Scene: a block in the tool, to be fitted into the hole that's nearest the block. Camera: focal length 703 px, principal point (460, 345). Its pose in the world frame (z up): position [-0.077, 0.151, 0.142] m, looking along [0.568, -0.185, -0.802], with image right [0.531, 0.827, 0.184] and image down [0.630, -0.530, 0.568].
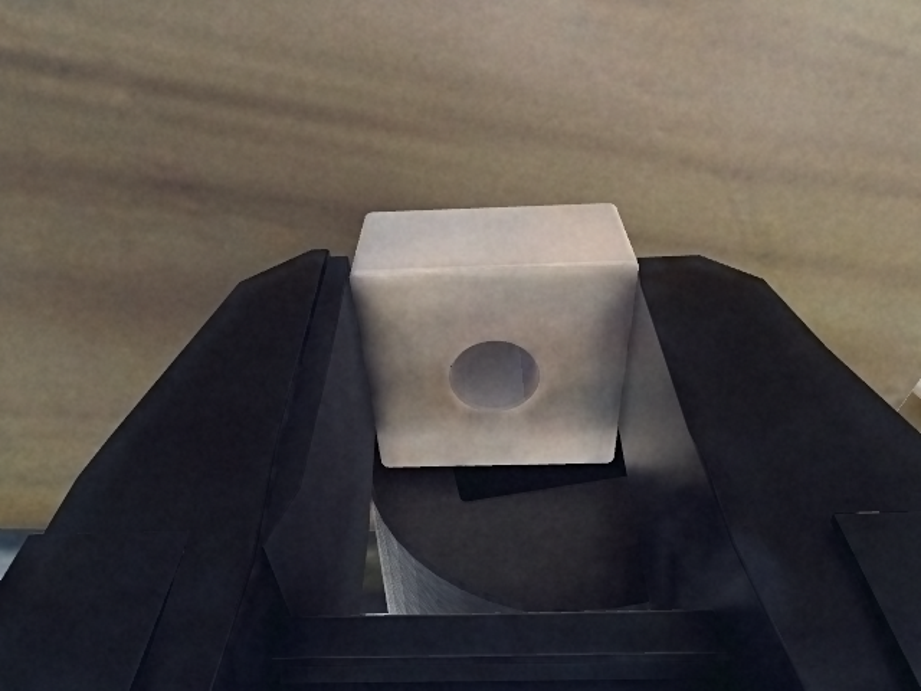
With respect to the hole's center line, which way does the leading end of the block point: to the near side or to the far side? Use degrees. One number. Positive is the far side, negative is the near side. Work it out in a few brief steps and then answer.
If it were straight, the block would be seen about 48° from end-on
It's seen about 47° from end-on
Its rear end leans 48 - 47 = 1° to the near side, so its leading end points to the far side
=> 1
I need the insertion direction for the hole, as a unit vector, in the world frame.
[0.86, -0.51, 0.00]
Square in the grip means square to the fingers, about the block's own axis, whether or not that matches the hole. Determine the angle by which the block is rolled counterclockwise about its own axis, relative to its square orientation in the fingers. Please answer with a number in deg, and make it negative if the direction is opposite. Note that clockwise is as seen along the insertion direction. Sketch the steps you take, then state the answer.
Across its leading end, its midline runs from (386, 429) to (604, 424)
Square in the fingers, that would run from (386, 428) to (605, 425)
So it's rolled about 1° counterclockwise
=> 1
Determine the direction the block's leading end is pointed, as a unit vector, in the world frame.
[0.86, -0.51, -0.01]
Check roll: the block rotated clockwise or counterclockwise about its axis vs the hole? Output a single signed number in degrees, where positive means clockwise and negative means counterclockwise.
11
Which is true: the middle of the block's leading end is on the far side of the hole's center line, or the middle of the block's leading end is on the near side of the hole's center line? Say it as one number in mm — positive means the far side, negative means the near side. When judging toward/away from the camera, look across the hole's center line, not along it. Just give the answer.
-2.5
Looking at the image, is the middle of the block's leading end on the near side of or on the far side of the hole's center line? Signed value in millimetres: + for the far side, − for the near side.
-2.5
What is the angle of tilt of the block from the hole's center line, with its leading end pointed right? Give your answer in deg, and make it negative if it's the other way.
0
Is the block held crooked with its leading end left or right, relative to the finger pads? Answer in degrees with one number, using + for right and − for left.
-1
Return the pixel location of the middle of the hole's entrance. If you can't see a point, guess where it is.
(560, 440)
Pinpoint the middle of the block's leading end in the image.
(495, 427)
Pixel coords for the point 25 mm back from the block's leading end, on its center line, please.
(493, 266)
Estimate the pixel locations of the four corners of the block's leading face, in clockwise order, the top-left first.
(391, 393), (596, 388), (614, 465), (381, 469)
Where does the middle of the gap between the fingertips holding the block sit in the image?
(493, 332)
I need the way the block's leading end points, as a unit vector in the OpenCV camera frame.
[0.04, 0.81, 0.59]
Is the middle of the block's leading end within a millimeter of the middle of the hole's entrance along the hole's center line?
No
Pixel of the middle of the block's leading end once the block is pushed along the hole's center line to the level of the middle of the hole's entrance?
(495, 450)
